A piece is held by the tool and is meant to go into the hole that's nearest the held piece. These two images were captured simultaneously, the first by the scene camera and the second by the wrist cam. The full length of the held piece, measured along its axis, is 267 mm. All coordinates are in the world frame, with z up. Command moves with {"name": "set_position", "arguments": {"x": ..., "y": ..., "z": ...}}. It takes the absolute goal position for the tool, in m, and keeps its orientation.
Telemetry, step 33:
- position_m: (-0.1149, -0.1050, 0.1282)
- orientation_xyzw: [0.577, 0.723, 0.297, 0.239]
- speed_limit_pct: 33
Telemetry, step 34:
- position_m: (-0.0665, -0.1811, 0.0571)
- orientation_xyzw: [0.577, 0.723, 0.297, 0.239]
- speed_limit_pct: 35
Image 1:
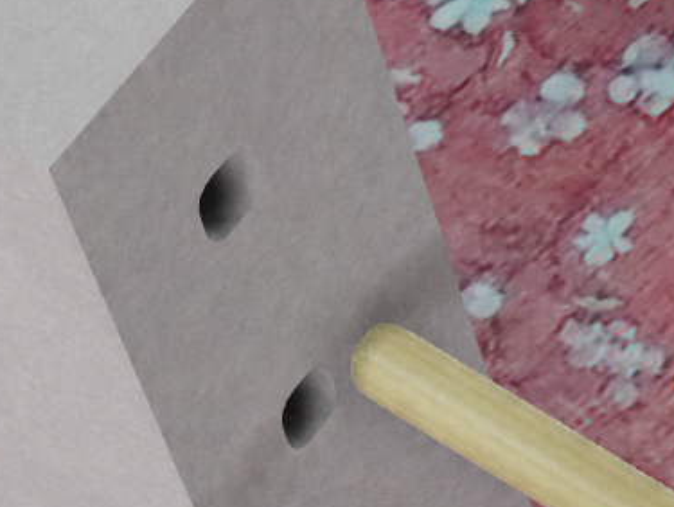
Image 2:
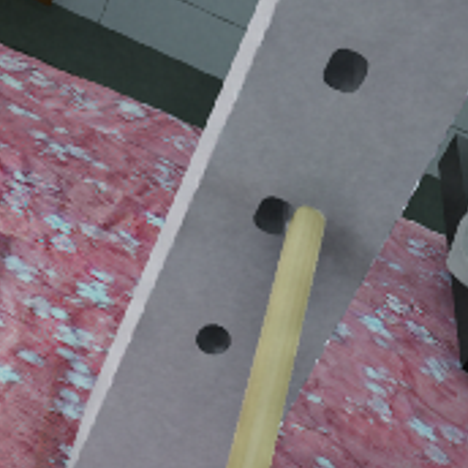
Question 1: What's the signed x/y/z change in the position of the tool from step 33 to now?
(0.0484, -0.0761, -0.0711)
